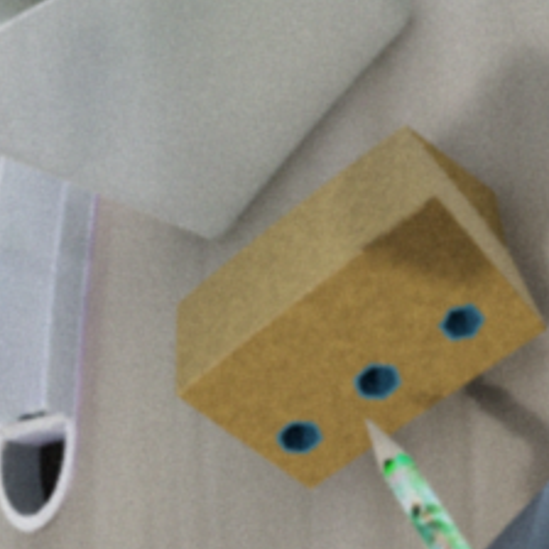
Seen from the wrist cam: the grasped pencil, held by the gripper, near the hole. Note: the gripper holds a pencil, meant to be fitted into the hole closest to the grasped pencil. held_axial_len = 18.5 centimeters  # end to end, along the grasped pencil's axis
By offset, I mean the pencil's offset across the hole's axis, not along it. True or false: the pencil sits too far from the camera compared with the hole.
False

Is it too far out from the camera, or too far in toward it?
Too far in toward the camera, 2 mm.

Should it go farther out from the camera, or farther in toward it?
Farther out from the camera, 2 mm.

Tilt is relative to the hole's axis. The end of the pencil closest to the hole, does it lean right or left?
It leans left.

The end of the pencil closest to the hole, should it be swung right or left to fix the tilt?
It should be swung right.

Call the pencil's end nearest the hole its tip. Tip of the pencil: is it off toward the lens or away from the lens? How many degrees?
Away from the lens, 6°

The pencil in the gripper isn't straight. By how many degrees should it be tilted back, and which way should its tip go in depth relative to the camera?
6°, tip toward the camera

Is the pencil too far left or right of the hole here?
left

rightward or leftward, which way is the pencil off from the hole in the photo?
leftward
